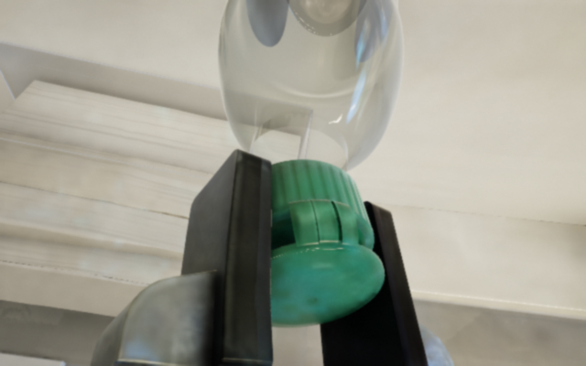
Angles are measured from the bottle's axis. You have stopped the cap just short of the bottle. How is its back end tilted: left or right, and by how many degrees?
Right, 14°

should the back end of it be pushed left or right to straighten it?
left

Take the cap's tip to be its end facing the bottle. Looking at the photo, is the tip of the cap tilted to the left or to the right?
To the left.

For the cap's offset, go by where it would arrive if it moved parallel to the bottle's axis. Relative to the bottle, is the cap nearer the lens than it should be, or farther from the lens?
Farther

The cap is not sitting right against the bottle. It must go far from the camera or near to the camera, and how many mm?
Near to the camera, by 3 mm.

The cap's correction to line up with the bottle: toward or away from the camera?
Toward

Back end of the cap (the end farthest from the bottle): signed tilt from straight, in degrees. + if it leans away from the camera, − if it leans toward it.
-6°

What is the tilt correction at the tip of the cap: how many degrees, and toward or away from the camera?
6° toward the camera
